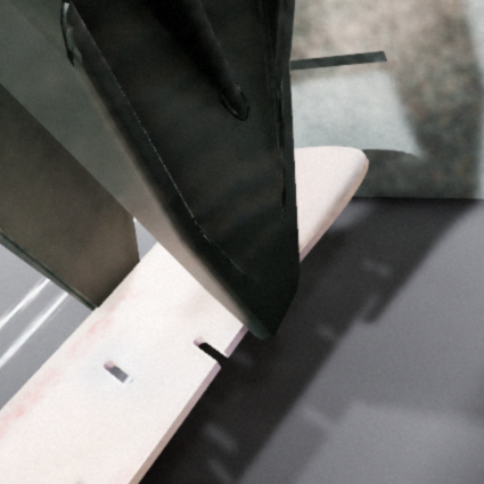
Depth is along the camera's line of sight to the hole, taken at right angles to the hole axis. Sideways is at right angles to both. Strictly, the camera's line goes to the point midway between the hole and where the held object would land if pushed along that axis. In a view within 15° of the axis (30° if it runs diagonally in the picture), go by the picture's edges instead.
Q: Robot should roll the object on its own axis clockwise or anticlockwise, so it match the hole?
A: clockwise
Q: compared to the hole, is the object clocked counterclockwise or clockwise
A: counterclockwise
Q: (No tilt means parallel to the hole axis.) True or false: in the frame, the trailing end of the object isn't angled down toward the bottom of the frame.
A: False
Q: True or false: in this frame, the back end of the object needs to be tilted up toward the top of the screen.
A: True
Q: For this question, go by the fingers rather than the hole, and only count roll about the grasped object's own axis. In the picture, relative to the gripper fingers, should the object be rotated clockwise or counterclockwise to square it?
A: It should be rotated counterclockwise.
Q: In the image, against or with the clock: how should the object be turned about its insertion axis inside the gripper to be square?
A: against the clock
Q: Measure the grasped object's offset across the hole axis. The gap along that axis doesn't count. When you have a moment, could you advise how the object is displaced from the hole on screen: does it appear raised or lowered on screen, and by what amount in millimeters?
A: Lowered, 13.6 mm
